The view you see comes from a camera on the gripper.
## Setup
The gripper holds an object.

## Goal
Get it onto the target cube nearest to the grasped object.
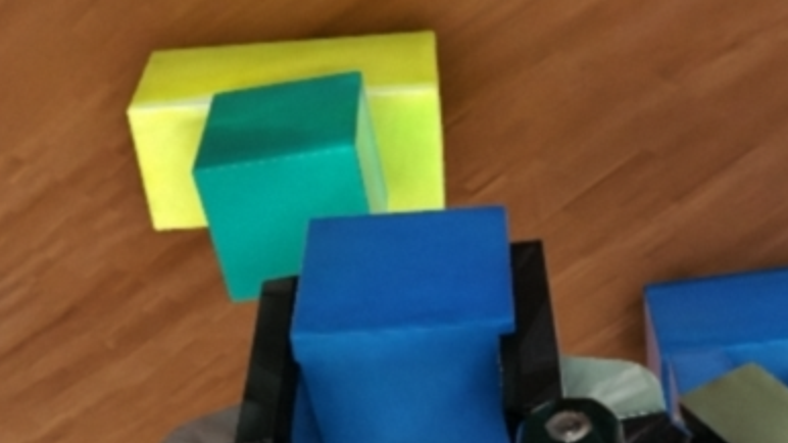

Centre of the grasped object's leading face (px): [415, 293]
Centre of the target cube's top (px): [290, 228]
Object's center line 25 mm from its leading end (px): [412, 398]
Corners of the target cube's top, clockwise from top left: [188, 170], [355, 144], [386, 282], [230, 304]
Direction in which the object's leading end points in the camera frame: [0.03, -0.60, 0.80]
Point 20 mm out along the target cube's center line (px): [280, 292]
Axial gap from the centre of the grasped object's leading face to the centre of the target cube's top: 33 mm
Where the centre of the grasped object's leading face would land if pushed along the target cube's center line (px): [415, 183]
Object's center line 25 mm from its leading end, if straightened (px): [414, 398]
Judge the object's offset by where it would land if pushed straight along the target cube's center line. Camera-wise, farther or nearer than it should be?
Nearer
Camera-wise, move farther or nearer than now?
Farther
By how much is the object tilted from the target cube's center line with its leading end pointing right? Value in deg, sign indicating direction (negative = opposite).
0.6
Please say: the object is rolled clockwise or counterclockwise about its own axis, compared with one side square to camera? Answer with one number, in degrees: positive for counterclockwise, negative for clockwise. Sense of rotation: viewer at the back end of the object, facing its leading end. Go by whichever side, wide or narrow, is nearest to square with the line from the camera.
6.1
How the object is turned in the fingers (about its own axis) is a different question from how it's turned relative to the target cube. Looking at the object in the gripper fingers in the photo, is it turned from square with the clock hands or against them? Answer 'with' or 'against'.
with
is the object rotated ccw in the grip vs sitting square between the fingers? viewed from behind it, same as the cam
no
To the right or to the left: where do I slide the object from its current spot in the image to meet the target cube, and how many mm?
To the left, 21 mm
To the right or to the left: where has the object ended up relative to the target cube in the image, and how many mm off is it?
To the right, 21 mm
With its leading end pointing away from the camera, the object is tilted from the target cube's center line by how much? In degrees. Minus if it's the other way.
-0.3
